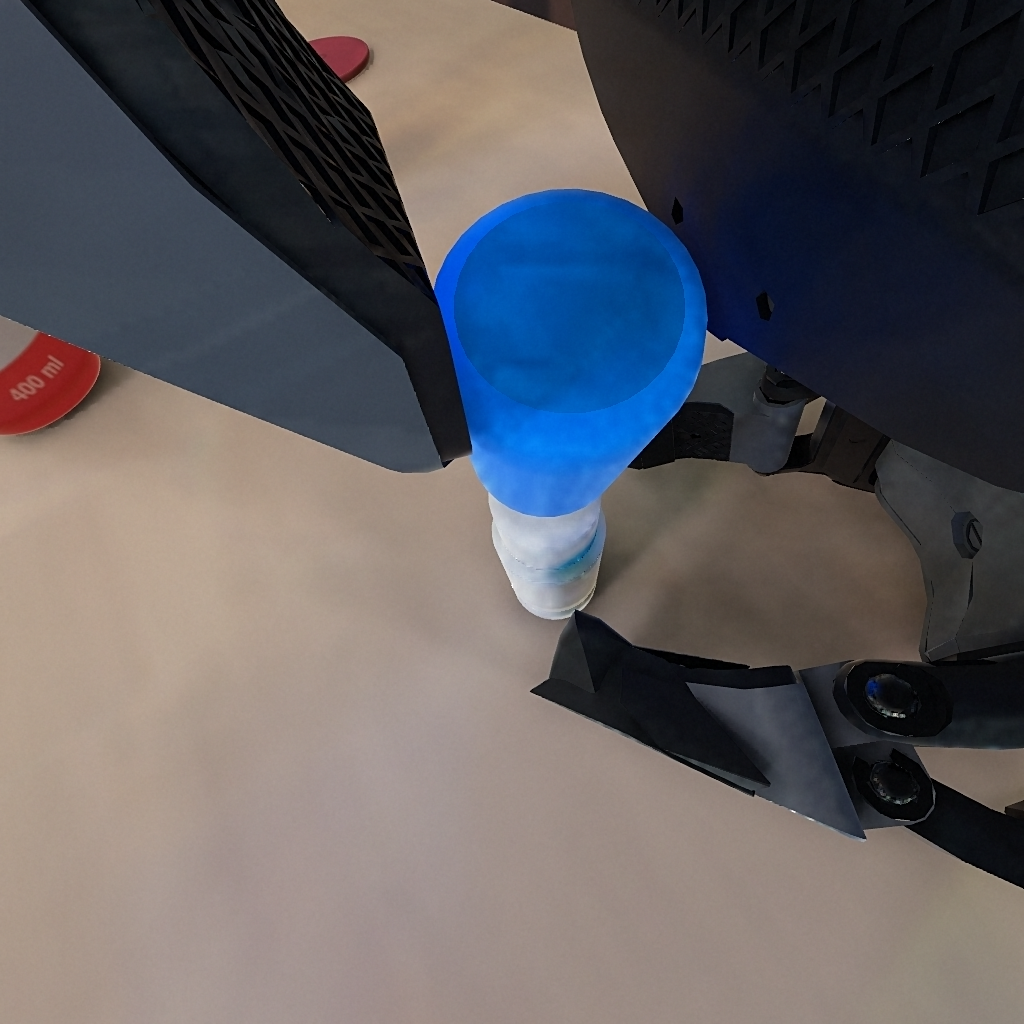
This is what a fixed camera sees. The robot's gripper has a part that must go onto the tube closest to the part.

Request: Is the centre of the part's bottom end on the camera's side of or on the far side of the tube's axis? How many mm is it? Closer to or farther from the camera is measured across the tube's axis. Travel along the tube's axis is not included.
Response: 1.3 mm to the far side
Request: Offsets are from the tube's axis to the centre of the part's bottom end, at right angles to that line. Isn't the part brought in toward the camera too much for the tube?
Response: No
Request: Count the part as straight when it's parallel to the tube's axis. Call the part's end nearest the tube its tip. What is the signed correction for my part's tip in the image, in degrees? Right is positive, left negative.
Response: 4.2°
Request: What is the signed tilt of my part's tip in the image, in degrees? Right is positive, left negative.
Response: -4.2°
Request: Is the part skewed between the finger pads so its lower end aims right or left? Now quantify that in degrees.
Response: 1.4° left
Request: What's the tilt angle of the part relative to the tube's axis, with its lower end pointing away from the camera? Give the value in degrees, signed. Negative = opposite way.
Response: 17.4
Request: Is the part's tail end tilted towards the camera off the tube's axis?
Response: Yes
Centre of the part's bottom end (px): (545, 442)
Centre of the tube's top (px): (544, 489)
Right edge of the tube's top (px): (602, 483)
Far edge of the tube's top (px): (539, 442)
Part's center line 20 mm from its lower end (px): (554, 390)
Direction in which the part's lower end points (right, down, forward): [0.03, 0.14, 0.99]
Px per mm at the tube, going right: 5.3
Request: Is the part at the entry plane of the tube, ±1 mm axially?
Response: No
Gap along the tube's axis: 13.5 mm
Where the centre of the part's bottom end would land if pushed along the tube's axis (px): (548, 483)
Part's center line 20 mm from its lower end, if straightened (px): (537, 348)
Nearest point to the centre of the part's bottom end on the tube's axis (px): (539, 450)
